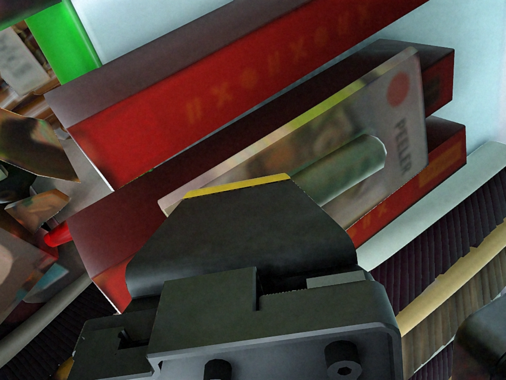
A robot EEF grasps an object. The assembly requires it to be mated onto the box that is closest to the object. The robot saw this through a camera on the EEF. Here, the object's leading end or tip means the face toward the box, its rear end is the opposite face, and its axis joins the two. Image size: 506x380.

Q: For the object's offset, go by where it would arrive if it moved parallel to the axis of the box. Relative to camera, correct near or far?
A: Near

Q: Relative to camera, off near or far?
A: Far

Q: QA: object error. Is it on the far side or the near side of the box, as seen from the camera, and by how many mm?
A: Far side, 2.3 mm
